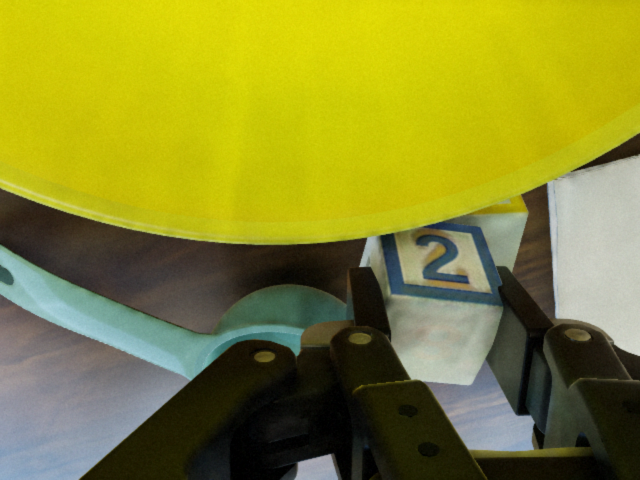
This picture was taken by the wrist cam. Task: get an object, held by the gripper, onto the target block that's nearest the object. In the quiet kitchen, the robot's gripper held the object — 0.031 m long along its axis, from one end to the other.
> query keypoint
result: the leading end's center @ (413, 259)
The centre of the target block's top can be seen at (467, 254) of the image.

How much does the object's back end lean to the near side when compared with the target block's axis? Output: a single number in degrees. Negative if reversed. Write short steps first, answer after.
Leading end at (413, 259)
30 mm back along its center line: (431, 342)
If it were straight, that would be at (432, 346)
The difference has a component of 3.8 px to the near side
At about 2.48 px/mm, that's 3.8 / 2.48 = 1.5 mm
Its back end leans asin(1.5 / 30) = 3° that way, so its leading end points to the far side
Answer: 3
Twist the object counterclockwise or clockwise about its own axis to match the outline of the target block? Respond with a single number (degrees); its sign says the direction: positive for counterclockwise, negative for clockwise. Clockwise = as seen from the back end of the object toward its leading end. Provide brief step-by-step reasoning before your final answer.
Across its leading end, its midline runs from (361, 254) to (464, 265)
Matched to the target block, that would run from (360, 262) to (467, 257)
So it's rolled about 11° clockwise
Answer: 11
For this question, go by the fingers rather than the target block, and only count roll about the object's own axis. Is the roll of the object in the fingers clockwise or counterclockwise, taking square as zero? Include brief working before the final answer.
Across its leading end, its midline runs from (361, 254) to (464, 265)
Square in the fingers, that would run from (360, 260) to (466, 259)
So it's rolled about 9° clockwise
Answer: clockwise
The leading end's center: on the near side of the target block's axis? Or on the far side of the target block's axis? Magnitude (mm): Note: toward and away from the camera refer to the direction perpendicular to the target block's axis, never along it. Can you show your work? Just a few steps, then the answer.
Leading end at (413, 259), target block at (467, 254)
Gap along the axis ≈ 2.4 mm
Pushed straight on, it lands at (412, 253)
Its miss has a component of 13.6 px to the near side
Scale that way ≈ 2.45 px/mm
Offset = 13.6 / 2.45 = 5.6 mm
Answer: near side, 5.6 mm
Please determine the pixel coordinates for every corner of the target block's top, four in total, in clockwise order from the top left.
(420, 217), (530, 212), (510, 287), (411, 291)
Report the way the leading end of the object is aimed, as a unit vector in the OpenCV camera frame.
[-0.03, -0.65, 0.76]
